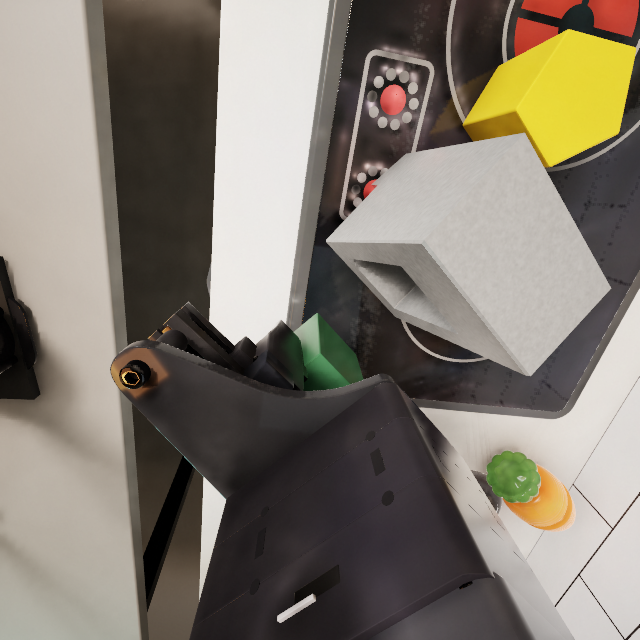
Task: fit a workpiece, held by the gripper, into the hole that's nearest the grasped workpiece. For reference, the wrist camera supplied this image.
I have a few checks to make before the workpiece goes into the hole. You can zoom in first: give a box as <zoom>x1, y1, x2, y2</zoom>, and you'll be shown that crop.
<zoom>260, 170, 550, 460</zoom>
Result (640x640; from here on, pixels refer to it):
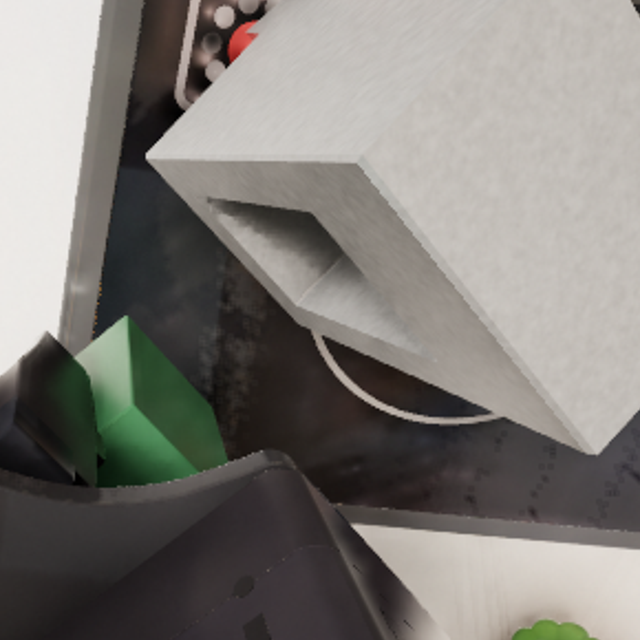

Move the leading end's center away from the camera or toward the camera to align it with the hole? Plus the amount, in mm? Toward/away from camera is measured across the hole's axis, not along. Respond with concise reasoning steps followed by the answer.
Leading end at [180, 406], hole at [302, 268]
Gap along the axis ≈ 29.9 mm
Pushed straight in, it lands at [302, 275]
Its miss has a component of 4.8 px away from the camera
Scale that way ≈ 1.42 px/mm
Offset = 4.8 / 1.42 = 3.4 mm
Final answer: toward, 3.4 mm

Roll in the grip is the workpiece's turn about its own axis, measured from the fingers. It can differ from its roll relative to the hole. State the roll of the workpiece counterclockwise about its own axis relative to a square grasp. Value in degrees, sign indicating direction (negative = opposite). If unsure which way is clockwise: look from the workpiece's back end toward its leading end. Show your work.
Across its leading end, its midline runs from [129, 351] to [228, 457]
Square in the fingers, that would run from [129, 351] to [228, 457]
So it's rolled about 0°
Final answer: 0

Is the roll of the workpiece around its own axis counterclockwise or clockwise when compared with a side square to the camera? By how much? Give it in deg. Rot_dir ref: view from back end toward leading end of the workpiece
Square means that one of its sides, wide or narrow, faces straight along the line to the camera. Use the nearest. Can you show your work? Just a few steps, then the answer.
Across its leading end, its midline runs from [129, 351] to [228, 457]
Square to the camera, that would run from [132, 344] to [228, 469]
So it's rolled about 24° clockwise
Final answer: clockwise, 24°

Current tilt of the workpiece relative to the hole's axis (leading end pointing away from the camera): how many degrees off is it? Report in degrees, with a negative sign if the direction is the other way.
-12

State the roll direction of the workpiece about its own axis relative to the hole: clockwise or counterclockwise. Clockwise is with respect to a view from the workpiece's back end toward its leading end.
counterclockwise
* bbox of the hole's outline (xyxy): [195, 195, 438, 362]
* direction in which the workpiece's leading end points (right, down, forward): [0.76, -0.62, -0.20]
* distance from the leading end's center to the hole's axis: 3.5 mm
